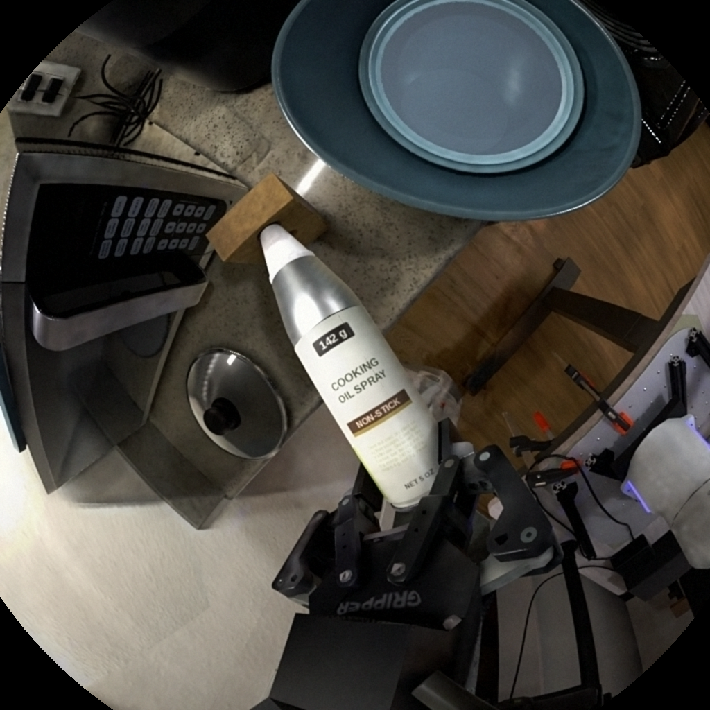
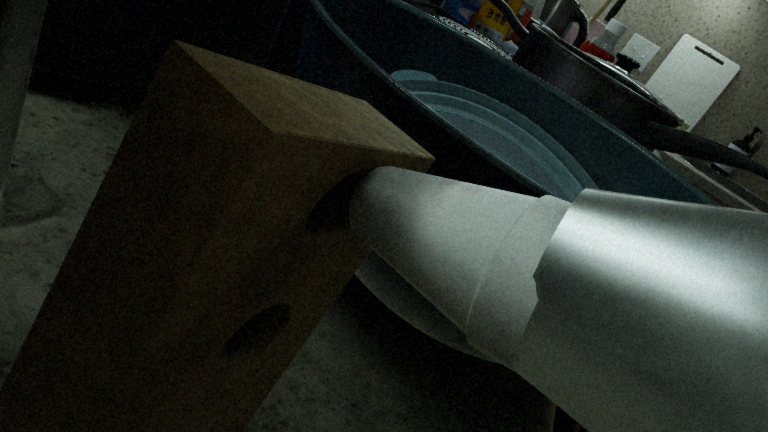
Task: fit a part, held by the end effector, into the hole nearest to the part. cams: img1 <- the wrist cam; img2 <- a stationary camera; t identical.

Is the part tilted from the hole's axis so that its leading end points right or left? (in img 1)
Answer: Right

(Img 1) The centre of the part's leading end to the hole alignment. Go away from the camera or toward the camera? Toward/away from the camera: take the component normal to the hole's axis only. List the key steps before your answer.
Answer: Img 1: leading end at (269, 230), hole at (268, 230)
Img 2: leading end at (365, 197), hole at (342, 207)
Let g be the gap along the axis, d the offset away from img 1's camera, and s the offset to the right in img 1
s ≈ 0.6 mm
In img 1 it looks 0.5 mm out along the axis: 0.93 g + 0.37 d = 0.5
In img 2 it looks -5.5 mm across the axis (down is positive): 0.99 d - 0.15 s = -5.5
Solving: g = 2.7 mm, d = -5.5 mm
Answer: Away

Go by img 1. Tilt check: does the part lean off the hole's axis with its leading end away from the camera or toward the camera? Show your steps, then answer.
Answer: If it were straight, the part would be seen about 68° from end-on
It's seen about 53° from end-on
Its tail end leans 68 - 53 = 15° toward the camera, so its leading end points away from the camera
Answer: Away
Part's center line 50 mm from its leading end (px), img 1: (299, 279)
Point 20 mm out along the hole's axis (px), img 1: (283, 249)
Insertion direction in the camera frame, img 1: [-0.59, -0.80, -0.13]
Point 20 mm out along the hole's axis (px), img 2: (401, 263)
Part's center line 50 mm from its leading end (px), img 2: (569, 292)
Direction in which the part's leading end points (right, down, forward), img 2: [-0.81, -0.39, 0.44]
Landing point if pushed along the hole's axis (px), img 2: (358, 190)
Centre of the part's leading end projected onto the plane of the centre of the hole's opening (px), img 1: (268, 228)

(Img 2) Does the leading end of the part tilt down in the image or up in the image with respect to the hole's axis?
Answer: Down
